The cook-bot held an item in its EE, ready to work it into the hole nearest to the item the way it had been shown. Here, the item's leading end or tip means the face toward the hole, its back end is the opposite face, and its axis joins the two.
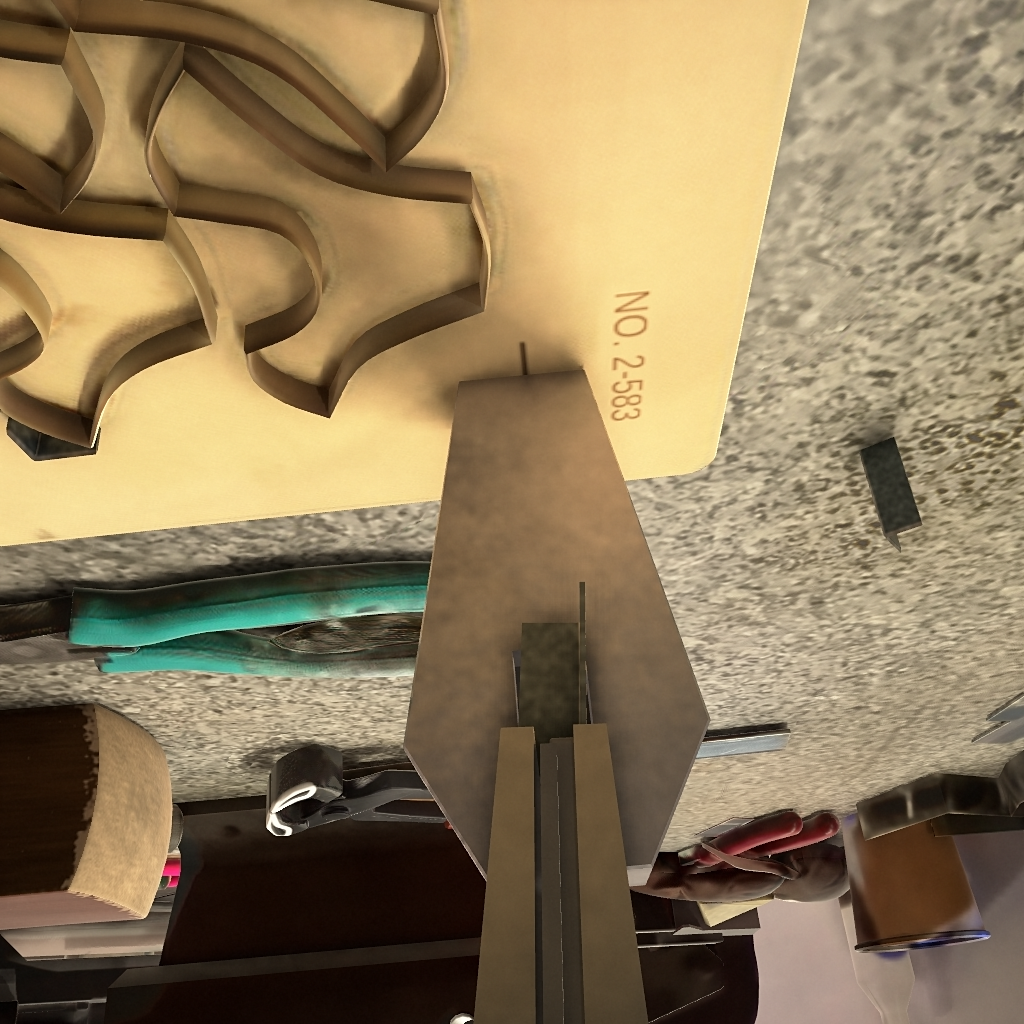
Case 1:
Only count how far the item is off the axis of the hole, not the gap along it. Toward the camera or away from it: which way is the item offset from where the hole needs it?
Away

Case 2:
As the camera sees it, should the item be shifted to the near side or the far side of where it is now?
the near side

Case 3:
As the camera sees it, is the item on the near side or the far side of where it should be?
the far side

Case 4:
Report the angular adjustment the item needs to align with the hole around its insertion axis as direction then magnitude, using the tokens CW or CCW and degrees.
CCW 6

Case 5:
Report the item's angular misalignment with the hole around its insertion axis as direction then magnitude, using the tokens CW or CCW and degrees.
CW 6

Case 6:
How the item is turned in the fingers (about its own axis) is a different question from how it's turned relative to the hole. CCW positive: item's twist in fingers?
-2°

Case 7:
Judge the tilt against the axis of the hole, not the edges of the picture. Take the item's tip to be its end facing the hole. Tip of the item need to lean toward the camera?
No

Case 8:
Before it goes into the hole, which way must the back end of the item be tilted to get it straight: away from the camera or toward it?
The back end must be tilted 8° toward the camera.

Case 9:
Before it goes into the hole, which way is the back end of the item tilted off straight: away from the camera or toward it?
The back end is tilted 8° away from the camera.
